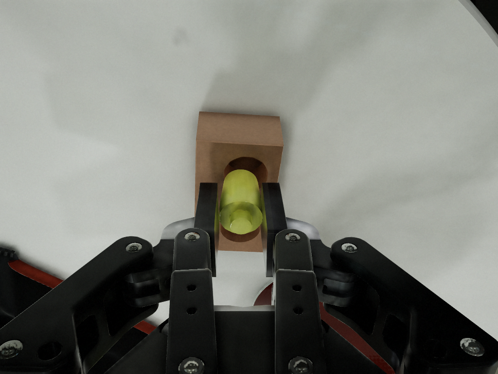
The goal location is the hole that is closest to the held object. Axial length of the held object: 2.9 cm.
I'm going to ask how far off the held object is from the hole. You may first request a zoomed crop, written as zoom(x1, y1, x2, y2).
zoom(180, 130, 310, 260)
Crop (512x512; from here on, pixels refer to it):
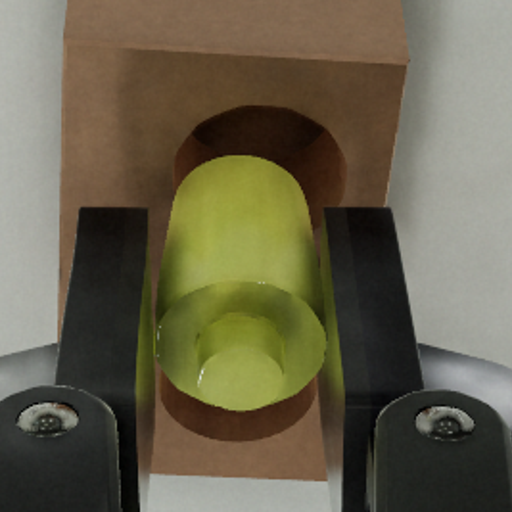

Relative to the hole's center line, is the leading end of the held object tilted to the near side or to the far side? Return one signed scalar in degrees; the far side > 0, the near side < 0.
1

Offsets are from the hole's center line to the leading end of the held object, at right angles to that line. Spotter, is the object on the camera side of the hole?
No

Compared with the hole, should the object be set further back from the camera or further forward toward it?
Further forward

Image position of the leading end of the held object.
(239, 207)

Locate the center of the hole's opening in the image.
(259, 177)

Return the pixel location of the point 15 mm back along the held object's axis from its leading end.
(240, 292)

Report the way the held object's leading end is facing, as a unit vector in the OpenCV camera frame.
[-0.02, -0.62, 0.79]

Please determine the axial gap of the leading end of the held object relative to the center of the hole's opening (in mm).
2.5 mm

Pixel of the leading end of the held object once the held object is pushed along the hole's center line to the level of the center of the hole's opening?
(239, 194)
